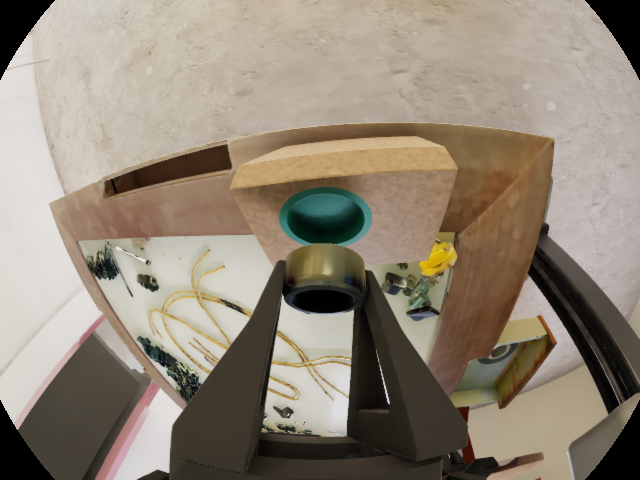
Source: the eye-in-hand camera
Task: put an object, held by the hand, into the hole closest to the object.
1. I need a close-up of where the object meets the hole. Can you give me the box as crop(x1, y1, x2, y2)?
crop(240, 150, 420, 330)
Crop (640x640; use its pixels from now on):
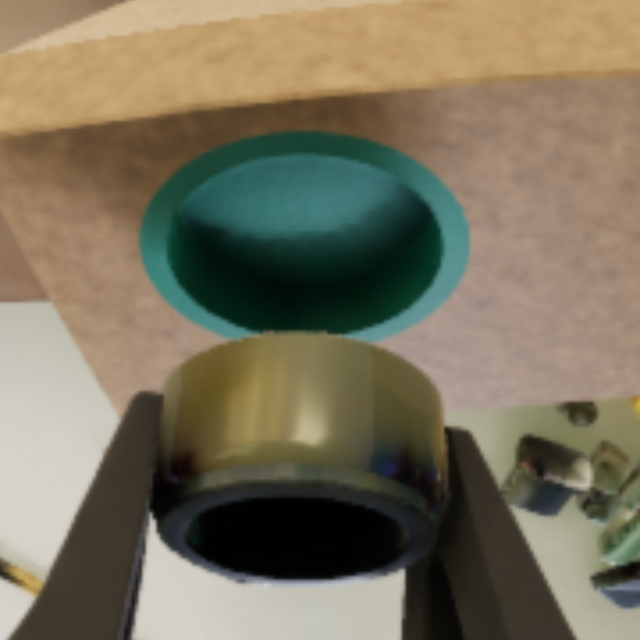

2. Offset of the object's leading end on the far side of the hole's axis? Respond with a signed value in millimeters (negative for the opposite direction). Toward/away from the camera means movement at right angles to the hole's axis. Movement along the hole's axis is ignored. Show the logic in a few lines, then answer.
Leading end at [300, 409], hole at [304, 257]
Gap along the axis ≈ 20.3 mm
Pushed straight in, it lands at [302, 283]
Its miss has a component of 26.1 px to the far side
Scale that way ≈ 4.74 px/mm
Offset = 26.1 / 4.74 = 5.5 mm
Final answer: 5.5

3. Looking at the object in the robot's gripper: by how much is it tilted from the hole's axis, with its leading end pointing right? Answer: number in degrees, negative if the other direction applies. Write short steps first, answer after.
Leading end at [300, 409]
10 mm back along its center line: [298, 481]
If it were straight, that would be at [299, 481]
The difference has a component of 1.3 px left
At about 8.42 px/mm, that's 1.3 / 8.42 = 0.2 mm
Its back end leans asin(0.2 / 10) = 1° that way, so its leading end points right
Final answer: 1

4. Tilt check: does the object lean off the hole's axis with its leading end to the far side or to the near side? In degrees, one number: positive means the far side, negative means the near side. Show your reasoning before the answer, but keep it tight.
Leading end at [300, 409]
10 mm back along its center line: [298, 481]
If it were straight, that would be at [299, 481]
The difference has a component of 0.3 px to the far side
At about 3.71 px/mm, that's 0.3 / 3.71 = 0.1 mm
Its back end leans asin(0.1 / 10) = 1° that way, so its leading end points to the near side
Final answer: -1
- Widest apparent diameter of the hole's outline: 277 px
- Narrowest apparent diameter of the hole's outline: 183 px
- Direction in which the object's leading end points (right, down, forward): [0.04, -0.80, 0.59]
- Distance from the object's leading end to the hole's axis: 5.5 mm
